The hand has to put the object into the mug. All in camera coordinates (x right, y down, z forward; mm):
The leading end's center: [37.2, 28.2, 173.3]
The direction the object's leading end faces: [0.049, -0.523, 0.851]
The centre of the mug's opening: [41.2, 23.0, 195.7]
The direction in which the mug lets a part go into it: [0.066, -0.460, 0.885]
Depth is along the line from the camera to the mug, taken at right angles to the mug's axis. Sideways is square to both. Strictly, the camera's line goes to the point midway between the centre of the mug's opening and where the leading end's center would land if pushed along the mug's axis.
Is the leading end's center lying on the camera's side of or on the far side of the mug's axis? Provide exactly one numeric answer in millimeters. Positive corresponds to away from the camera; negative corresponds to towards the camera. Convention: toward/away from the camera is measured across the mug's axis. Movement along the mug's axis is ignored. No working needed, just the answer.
-6.3
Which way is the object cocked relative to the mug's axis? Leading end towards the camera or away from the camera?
towards
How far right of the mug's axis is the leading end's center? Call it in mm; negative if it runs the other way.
-1.0
